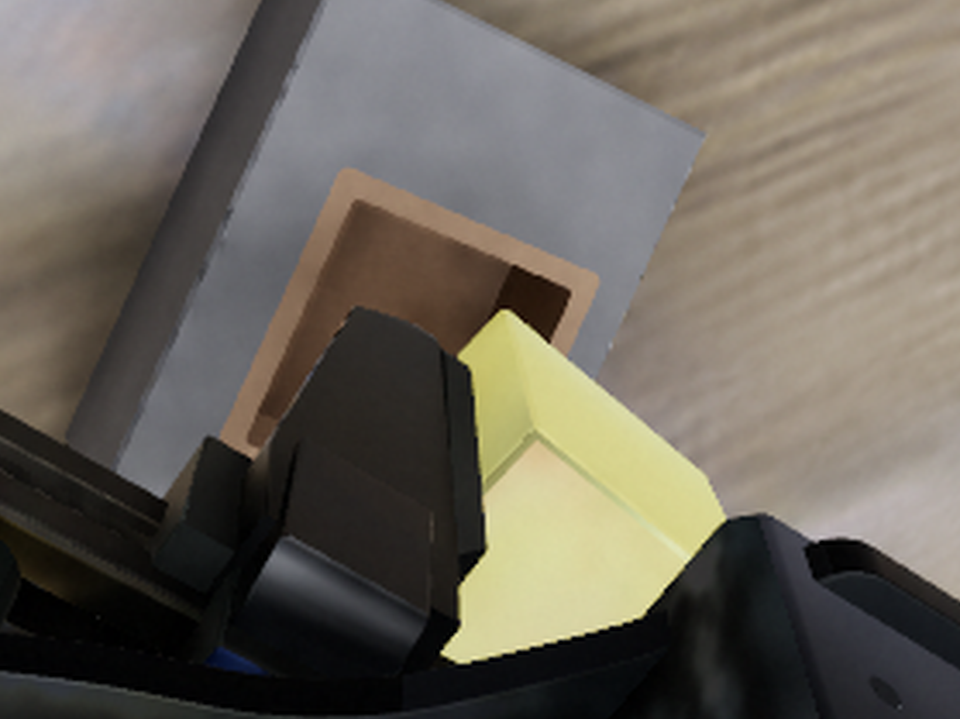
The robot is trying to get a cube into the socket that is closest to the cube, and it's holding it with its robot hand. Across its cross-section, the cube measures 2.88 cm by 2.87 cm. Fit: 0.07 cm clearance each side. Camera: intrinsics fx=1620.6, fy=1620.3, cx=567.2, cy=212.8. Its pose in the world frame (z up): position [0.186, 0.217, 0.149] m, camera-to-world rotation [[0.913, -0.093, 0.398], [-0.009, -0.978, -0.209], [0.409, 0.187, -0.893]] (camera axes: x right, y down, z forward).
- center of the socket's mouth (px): (414, 364)
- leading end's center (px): (512, 493)
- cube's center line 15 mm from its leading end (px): (526, 563)
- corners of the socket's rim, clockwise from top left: (354, 196), (574, 290), (470, 519), (243, 443)
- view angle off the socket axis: 25 deg
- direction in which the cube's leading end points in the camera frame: [-0.12, -0.26, 0.96]
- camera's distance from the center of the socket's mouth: 18.9 cm
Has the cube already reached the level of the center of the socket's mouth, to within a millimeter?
no
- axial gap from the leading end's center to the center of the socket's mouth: 27.4 mm
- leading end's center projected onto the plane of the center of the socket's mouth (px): (423, 413)
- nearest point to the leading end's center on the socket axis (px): (503, 437)
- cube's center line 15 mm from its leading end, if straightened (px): (573, 548)
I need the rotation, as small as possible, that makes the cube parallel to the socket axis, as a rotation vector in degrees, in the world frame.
[-3, 17, 0]
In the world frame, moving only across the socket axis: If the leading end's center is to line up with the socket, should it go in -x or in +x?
-x
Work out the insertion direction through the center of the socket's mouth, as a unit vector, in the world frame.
[0.00, 0.00, -1.00]
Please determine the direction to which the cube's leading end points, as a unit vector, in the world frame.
[0.30, 0.06, -0.95]
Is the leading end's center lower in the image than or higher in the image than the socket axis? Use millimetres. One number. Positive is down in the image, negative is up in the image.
6.1
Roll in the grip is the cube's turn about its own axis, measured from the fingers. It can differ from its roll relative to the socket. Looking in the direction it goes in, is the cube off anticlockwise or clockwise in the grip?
clockwise
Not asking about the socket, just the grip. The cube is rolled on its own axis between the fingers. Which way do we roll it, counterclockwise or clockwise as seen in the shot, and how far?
Counterclockwise, 8°
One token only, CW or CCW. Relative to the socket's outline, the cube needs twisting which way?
CCW
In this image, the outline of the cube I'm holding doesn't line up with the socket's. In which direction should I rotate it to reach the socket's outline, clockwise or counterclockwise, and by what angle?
Counterclockwise, 15°.
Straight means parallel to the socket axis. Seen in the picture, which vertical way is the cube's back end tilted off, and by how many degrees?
Down, 3°
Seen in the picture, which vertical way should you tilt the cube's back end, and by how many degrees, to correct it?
Up, 3°
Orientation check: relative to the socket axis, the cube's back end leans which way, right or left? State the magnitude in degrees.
17 deg left
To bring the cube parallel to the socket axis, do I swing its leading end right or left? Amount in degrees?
17 deg left
